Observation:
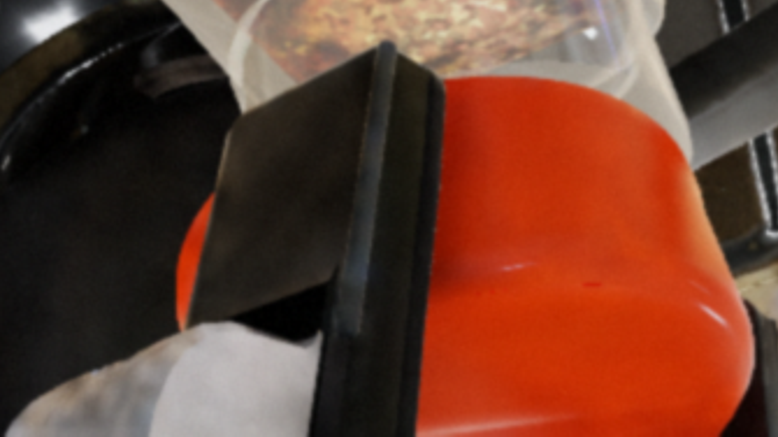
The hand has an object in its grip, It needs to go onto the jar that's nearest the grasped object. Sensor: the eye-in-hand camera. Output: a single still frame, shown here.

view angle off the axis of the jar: 59°
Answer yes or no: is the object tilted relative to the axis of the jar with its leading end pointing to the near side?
no
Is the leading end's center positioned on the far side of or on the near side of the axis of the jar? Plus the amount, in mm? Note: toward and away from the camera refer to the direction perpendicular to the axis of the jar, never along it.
0.1 mm to the far side
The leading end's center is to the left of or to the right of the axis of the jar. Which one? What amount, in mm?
4.8 mm left
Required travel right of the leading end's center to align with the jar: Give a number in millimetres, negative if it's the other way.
4.8
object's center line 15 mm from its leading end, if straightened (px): (476, 390)
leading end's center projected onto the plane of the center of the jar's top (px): (441, 215)
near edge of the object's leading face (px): (407, 81)
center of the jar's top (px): (482, 205)
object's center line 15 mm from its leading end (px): (475, 380)
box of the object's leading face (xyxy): [178, 73, 693, 403]
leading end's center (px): (450, 261)
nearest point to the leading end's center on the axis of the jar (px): (492, 250)
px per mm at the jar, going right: 8.8
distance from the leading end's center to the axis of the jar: 4.8 mm
